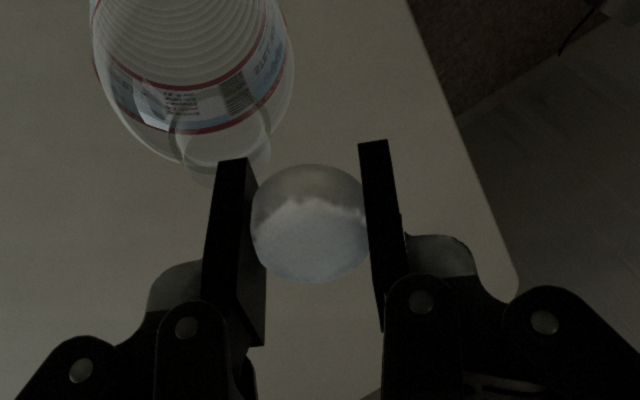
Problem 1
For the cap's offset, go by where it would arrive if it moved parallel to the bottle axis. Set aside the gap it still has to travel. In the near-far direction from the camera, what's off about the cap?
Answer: It's too far from the camera.
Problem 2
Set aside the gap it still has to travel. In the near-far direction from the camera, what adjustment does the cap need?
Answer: Move it nearer the camera.
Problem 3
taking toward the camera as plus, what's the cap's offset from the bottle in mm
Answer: -8 mm
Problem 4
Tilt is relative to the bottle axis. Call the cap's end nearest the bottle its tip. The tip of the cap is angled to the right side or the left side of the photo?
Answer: It is angled to the right side.
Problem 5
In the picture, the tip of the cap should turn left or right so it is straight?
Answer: left
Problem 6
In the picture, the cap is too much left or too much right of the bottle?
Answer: Too much right
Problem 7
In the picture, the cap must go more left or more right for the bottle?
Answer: More left
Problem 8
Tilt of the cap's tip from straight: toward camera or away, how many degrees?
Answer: Away, 9°
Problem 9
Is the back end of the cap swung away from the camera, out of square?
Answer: No
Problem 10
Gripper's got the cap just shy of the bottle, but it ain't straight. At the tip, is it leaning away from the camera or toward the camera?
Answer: Away
